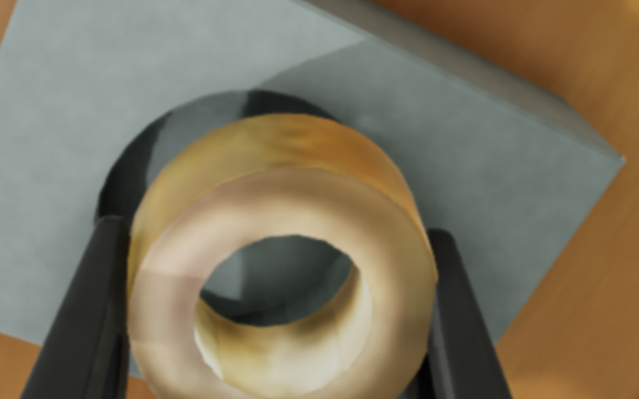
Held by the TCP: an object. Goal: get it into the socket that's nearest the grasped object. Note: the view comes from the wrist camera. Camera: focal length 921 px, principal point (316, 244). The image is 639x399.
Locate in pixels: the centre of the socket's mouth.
(235, 229)
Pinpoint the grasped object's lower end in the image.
(271, 255)
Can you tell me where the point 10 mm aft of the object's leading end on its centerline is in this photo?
(271, 290)
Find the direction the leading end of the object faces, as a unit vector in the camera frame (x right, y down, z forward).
[-0.04, -0.49, 0.87]
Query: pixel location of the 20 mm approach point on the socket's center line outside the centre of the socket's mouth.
(241, 294)
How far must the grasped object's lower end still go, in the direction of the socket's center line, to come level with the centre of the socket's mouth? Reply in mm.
13.9 mm
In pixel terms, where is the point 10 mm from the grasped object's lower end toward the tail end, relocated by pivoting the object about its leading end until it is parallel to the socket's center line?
(276, 290)
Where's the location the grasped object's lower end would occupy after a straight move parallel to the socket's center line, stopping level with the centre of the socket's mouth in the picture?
(265, 213)
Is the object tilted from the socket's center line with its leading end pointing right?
yes
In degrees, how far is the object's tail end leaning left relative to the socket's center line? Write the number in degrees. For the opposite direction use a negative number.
4
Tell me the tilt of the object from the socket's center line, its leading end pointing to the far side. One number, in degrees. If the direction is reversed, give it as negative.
0
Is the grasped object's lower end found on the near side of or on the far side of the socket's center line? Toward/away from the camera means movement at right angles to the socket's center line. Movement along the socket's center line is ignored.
near side
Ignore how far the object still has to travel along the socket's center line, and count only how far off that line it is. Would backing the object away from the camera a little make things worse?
No
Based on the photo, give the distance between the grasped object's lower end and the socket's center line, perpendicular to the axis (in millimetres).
5.6
